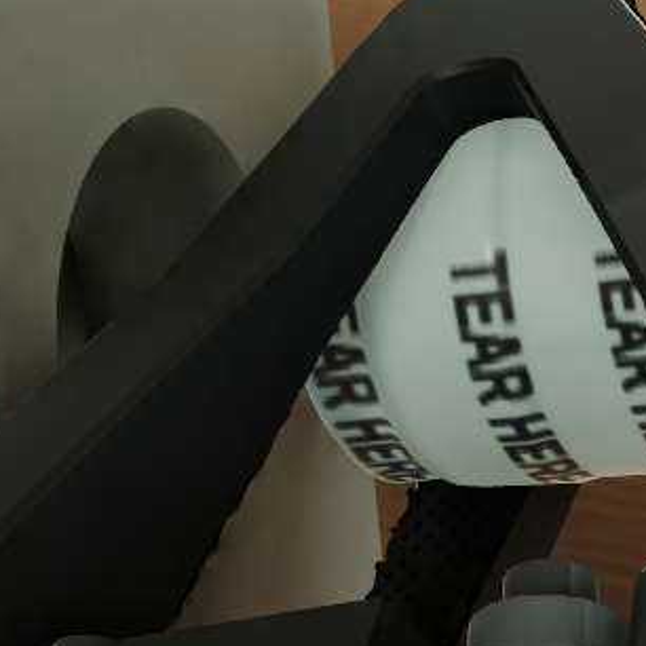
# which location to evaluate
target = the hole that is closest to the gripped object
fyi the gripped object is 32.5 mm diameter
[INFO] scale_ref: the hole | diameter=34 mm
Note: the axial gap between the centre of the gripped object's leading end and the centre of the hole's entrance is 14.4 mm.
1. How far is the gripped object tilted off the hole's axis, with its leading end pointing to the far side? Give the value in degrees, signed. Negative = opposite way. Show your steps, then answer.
Leading end at [383, 275]
10 mm back along its center line: [496, 264]
If it were straight, that would be at [502, 266]
The difference has a component of 4.9 px to the near side
At about 3.67 px/mm, that's 4.9 / 3.67 = 1.3 mm
Its rear end leans asin(1.3 / 10) = 7° that way, so its leading end points to the far side
Final answer: 7

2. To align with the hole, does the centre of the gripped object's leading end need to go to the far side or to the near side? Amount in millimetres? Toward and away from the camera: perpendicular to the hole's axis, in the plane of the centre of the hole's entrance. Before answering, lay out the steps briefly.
Leading end at [383, 275], hole at [181, 322]
Gap along the axis ≈ 14.4 mm
Pushed straight in, it lands at [222, 288]
Its miss has a component of 42.0 px to the far side
Scale that way ≈ 5.97 px/mm
Offset = 42.0 / 5.97 = 7.0 mm
Final answer: near side, 7.0 mm
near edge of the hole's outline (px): [56, 334]
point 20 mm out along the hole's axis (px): [421, 305]
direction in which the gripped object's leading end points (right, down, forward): [-0.90, 0.16, 0.41]
